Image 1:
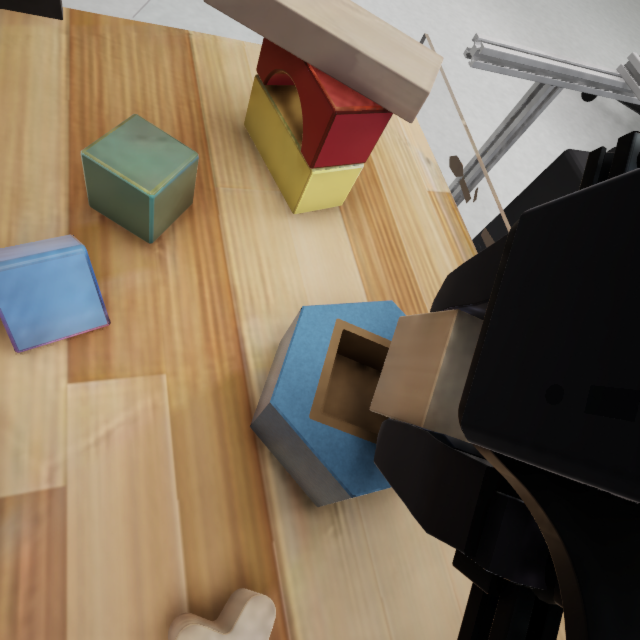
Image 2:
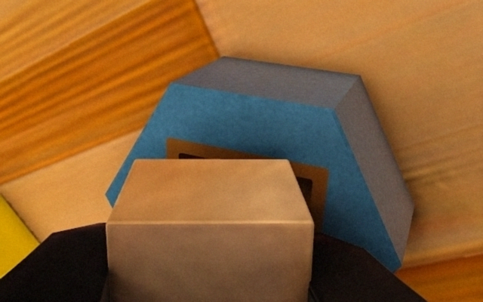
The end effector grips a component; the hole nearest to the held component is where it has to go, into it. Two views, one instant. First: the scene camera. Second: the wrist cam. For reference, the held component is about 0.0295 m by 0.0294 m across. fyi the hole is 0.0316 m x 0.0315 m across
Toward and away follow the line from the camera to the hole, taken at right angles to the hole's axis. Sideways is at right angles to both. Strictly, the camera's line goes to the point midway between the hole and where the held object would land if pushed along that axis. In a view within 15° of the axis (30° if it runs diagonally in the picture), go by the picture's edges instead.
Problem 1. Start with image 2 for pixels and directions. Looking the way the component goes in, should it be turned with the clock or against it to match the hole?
With it
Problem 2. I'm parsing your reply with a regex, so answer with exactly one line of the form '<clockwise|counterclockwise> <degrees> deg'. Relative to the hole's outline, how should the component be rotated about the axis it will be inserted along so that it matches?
clockwise 3 deg
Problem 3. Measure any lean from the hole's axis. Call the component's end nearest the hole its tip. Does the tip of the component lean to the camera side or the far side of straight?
It leans to the far side, by 18°.
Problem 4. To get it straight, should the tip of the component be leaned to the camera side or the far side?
Lean it 18° to the camera side.
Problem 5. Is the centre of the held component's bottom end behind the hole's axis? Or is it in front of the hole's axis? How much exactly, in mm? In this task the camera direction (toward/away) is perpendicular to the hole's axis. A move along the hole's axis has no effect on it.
7.6 mm in front
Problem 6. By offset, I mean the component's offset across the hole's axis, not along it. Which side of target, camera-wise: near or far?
Near.
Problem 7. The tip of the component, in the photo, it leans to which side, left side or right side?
left
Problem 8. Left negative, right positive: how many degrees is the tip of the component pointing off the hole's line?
-16°
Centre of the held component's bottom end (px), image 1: (425, 378)
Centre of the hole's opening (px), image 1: (375, 385)
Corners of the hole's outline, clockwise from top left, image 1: (343, 328), (422, 362), (410, 446), (320, 412)
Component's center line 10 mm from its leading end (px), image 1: (443, 381)
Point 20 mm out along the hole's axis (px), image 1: (405, 363)
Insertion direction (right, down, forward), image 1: [-0.33, 0.45, 0.83]
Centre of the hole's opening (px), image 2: (239, 228)
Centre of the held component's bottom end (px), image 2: (211, 229)
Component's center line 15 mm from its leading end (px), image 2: (211, 265)
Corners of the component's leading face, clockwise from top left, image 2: (134, 157), (288, 158), (283, 294), (139, 295)
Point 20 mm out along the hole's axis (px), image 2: (203, 274)
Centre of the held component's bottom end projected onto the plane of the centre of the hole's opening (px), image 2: (242, 194)
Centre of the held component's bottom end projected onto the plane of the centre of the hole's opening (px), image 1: (398, 395)
